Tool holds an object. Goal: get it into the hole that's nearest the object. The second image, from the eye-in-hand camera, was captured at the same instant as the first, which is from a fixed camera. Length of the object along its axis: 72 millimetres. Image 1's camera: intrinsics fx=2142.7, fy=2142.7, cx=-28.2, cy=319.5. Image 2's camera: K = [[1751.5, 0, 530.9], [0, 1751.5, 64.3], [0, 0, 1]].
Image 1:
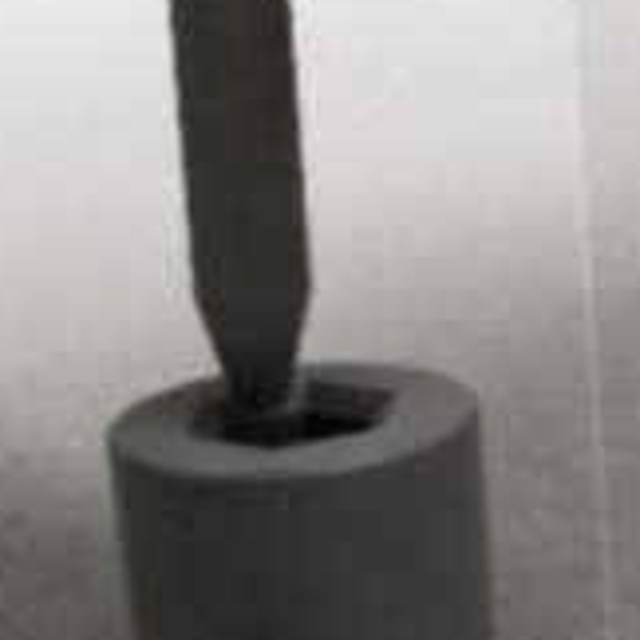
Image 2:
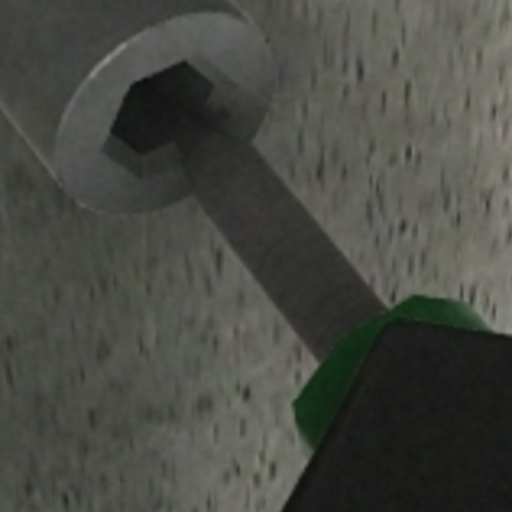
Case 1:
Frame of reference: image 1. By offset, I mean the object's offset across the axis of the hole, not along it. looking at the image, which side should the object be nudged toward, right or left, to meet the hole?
right
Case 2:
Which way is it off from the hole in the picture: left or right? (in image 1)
Left
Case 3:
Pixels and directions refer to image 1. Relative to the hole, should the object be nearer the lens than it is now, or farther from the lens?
Nearer
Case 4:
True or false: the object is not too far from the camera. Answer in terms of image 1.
False
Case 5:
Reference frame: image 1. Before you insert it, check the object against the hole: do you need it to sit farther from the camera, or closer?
Closer
